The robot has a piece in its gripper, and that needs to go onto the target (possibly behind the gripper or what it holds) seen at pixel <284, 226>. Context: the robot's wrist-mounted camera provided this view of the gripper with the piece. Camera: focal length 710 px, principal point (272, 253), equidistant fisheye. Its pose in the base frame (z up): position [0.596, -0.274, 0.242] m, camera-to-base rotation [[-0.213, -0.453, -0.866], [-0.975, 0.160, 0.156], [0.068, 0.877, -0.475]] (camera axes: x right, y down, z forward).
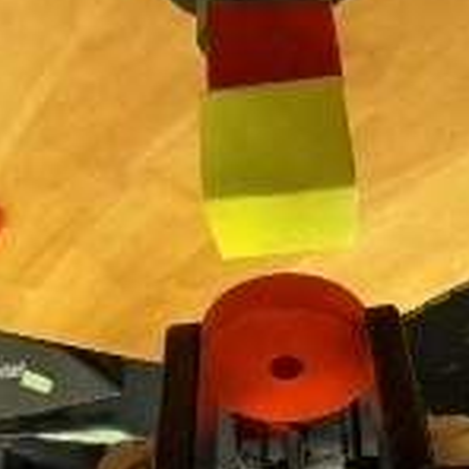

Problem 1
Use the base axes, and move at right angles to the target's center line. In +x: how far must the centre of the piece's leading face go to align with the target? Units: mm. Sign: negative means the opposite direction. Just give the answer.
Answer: -2.5
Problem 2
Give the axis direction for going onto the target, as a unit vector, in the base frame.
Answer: [0.00, 0.00, -1.00]
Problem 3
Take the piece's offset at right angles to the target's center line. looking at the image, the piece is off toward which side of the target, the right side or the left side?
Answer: the left side
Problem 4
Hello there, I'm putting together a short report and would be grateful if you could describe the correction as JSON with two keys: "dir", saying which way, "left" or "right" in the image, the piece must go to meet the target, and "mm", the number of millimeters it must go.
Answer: {"dir": "right", "mm": 1.7}
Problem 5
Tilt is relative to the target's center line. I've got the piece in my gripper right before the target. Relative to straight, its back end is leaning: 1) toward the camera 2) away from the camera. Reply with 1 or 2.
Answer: 1
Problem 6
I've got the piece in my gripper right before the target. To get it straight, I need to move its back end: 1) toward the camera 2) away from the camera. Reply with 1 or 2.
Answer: 2
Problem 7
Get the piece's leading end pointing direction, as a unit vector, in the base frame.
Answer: [-0.36, 0.04, -0.93]
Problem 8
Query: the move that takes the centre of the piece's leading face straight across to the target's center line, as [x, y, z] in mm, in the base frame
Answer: [-2.5, -1.3, 0.0]
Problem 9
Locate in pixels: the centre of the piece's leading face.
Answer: (285, 333)
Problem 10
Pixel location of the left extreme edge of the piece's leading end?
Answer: (200, 339)
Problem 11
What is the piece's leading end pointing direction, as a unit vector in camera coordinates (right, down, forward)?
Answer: [-0.03, -0.65, 0.76]
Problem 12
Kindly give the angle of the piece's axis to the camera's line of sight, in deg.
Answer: 47°
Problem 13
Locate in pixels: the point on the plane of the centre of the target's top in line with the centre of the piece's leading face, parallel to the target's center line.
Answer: (276, 222)
